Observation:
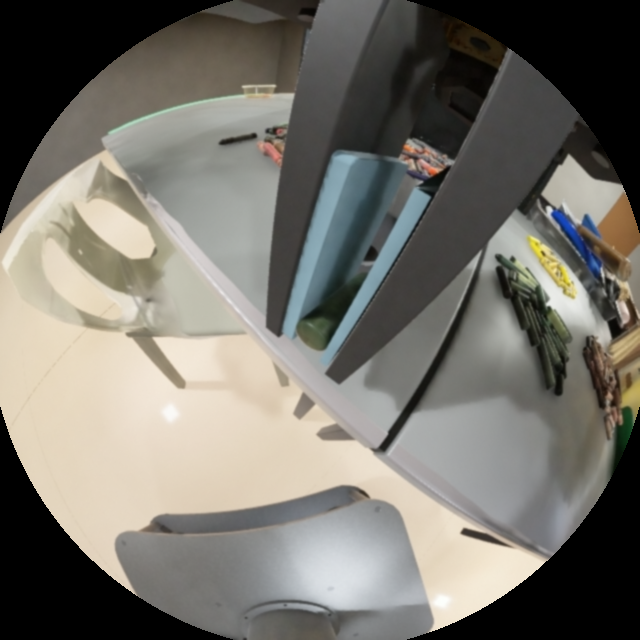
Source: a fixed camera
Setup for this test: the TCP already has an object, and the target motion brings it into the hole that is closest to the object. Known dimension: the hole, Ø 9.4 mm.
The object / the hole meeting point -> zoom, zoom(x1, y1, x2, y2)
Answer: zoom(260, 220, 430, 390)
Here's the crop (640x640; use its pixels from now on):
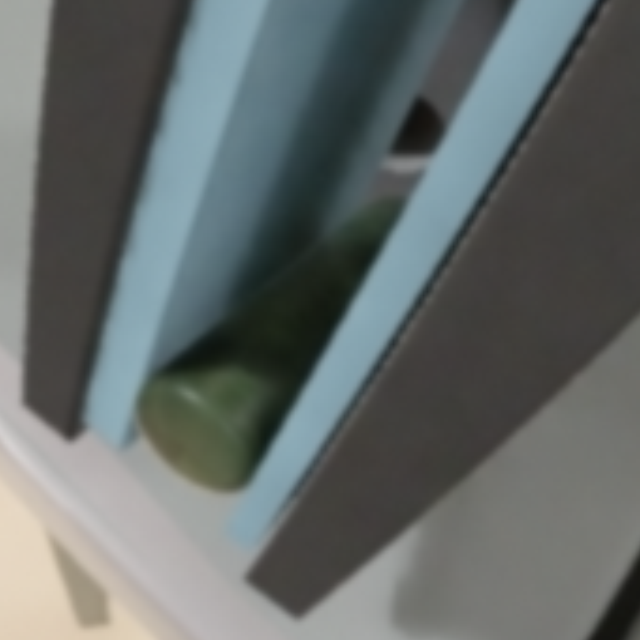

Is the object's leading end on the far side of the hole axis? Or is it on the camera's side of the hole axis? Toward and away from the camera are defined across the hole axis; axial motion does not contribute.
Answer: Far side

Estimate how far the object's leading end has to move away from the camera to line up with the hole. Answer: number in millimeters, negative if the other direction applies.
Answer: -3

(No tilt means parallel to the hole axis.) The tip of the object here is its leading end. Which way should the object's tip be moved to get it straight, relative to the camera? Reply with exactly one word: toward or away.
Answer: toward

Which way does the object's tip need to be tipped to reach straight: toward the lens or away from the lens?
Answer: Toward the lens, by 20.1°.

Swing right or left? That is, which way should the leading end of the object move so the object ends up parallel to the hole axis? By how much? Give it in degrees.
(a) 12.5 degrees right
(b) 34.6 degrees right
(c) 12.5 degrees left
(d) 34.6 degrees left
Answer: c
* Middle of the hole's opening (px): [394, 130]
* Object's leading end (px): [403, 235]
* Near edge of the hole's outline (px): [408, 89]
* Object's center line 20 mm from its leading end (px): [298, 335]
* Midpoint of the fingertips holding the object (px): [289, 361]
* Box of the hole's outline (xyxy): [342, 85, 446, 171]
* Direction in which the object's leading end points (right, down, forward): [0.50, -0.45, 0.74]
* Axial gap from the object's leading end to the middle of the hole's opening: 9 mm
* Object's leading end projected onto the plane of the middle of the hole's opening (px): [426, 169]
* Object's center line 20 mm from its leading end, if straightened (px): [330, 429]
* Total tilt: 23.5 degrees
